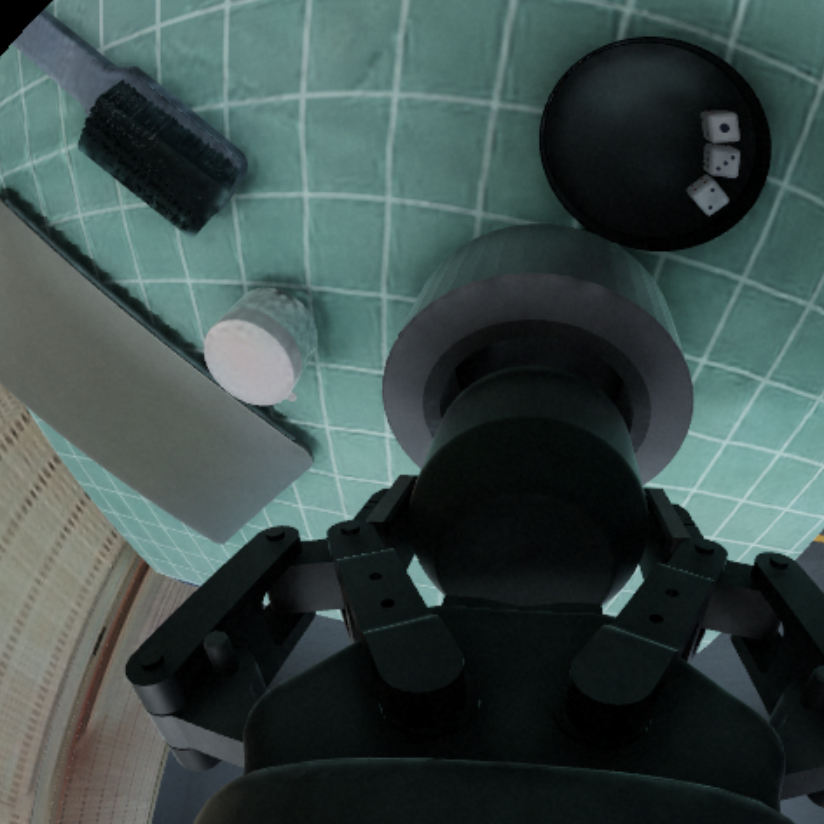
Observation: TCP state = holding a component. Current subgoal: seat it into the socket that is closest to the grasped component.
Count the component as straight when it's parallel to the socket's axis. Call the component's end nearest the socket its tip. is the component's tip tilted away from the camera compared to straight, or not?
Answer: yes
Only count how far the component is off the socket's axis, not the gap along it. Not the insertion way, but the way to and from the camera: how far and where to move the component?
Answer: 6 mm closer to the camera
